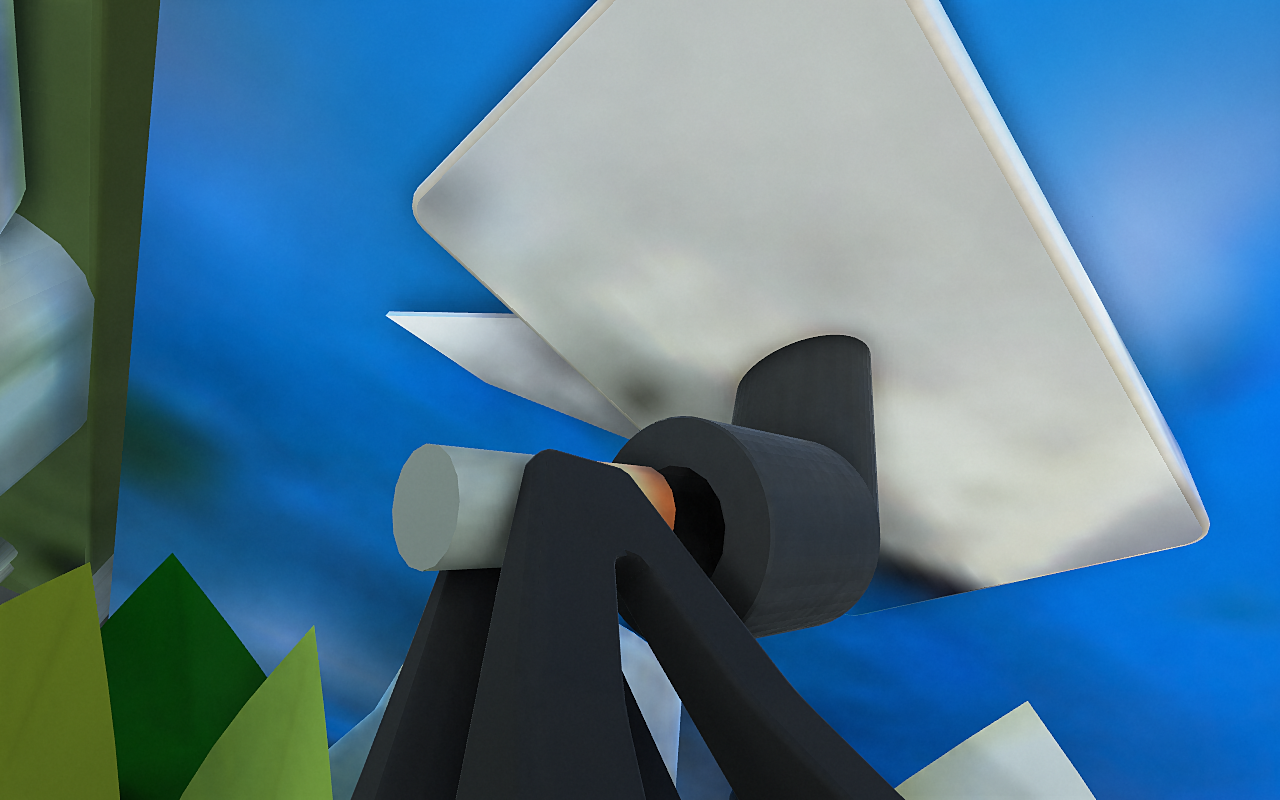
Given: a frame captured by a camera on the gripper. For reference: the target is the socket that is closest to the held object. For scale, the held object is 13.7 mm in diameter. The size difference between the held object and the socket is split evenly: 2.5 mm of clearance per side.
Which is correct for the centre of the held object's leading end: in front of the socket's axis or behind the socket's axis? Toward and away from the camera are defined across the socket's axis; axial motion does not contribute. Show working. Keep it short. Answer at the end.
Leading end at [639, 512], socket at [672, 529]
Gap along the axis ≈ 3.6 mm
Pushed straight in, it lands at [654, 512]
Its miss has a component of 17.7 px away from the viewer
Scale that way ≈ 5.06 px/mm
Offset = 17.7 / 5.06 = 3.5 mm
Answer: behind
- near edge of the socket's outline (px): [725, 531]
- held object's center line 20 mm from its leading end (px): [533, 509]
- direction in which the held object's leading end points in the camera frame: [0.67, 0.14, 0.73]
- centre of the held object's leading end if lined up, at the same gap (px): [656, 529]
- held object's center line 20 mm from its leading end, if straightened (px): [533, 508]
